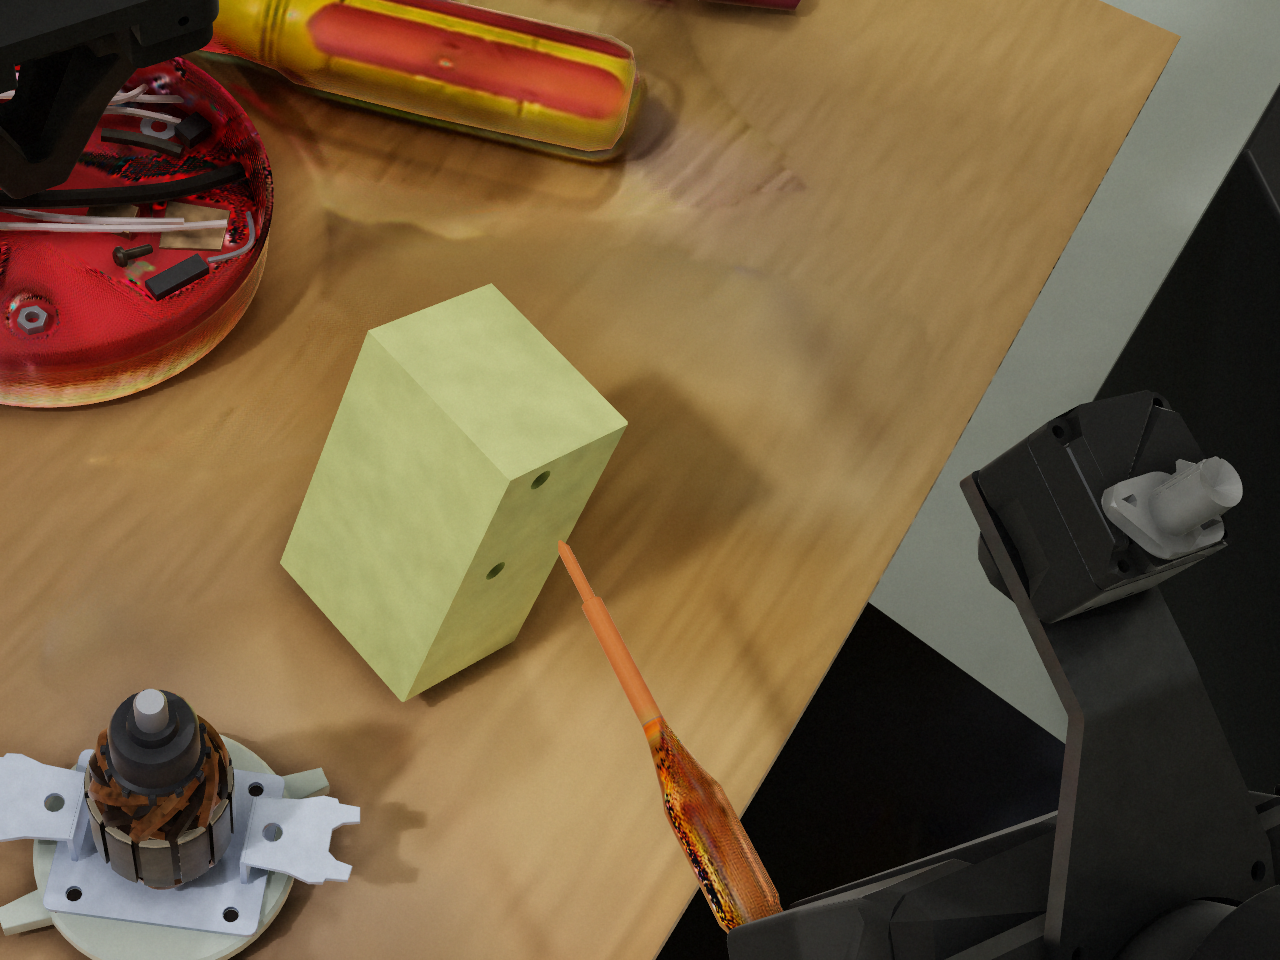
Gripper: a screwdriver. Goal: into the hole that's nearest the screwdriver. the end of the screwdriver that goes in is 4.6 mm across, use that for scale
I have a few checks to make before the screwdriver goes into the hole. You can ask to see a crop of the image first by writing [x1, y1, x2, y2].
[440, 430, 690, 680]
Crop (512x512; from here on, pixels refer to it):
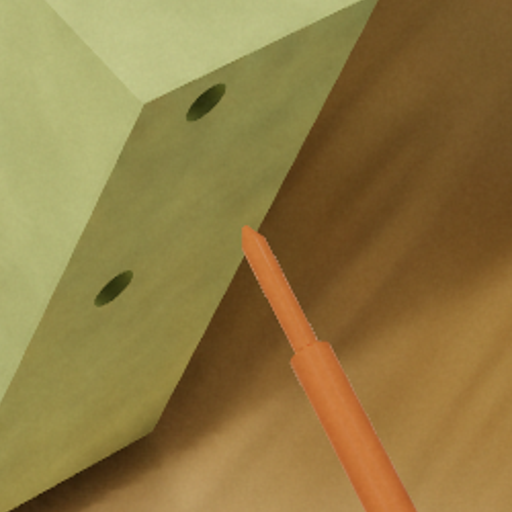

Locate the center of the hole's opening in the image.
(206, 102)

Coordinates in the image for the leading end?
(244, 227)

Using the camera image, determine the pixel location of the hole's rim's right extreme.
(225, 84)

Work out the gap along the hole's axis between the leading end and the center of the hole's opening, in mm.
11 mm

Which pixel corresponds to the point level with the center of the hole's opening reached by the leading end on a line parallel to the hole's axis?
(172, 149)

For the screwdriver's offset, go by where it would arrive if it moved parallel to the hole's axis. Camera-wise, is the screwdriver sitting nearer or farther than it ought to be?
farther

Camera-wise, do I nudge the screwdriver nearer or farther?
nearer

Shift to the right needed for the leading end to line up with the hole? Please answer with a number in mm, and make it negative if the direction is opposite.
6

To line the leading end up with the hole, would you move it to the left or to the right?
Right

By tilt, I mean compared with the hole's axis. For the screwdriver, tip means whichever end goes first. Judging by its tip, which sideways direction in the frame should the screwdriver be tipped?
Left

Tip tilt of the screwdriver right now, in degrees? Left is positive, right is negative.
-15°
